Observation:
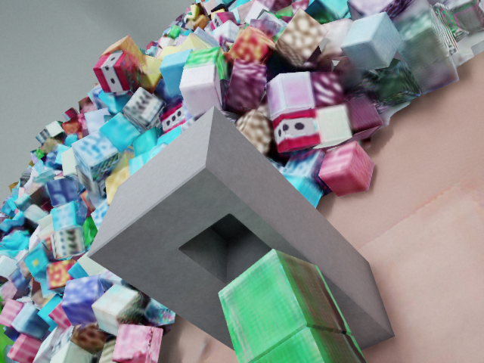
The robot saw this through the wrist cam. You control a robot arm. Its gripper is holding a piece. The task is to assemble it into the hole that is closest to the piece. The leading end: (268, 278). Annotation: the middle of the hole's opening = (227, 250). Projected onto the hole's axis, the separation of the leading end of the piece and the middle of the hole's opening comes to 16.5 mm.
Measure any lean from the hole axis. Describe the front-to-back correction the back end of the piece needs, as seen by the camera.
Leaning toward the camera
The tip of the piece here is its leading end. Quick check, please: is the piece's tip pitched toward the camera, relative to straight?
Yes
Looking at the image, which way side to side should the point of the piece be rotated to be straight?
Right
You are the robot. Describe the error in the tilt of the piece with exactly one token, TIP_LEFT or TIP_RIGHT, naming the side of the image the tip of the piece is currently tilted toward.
TIP_LEFT
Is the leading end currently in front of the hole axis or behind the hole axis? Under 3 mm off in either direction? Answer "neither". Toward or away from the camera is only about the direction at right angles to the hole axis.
In front
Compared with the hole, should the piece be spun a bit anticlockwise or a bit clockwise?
clockwise
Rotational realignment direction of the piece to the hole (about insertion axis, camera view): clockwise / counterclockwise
clockwise
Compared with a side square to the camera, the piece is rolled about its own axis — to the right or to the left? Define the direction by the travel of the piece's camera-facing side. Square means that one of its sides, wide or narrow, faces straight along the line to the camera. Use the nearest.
Left
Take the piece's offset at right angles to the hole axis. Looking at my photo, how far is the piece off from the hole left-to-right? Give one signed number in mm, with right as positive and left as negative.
+11.7 mm
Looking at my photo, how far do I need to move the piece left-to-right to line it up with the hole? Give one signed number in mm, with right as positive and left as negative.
-11.7 mm
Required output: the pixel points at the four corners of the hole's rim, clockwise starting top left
(177, 248), (229, 212), (276, 253), (225, 283)
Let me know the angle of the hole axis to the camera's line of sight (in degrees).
45.4
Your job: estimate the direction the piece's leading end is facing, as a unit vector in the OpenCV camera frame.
[-0.29, -0.68, 0.67]
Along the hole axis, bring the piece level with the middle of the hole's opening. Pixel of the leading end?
(265, 235)
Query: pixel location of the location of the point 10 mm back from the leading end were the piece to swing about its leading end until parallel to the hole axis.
(270, 310)
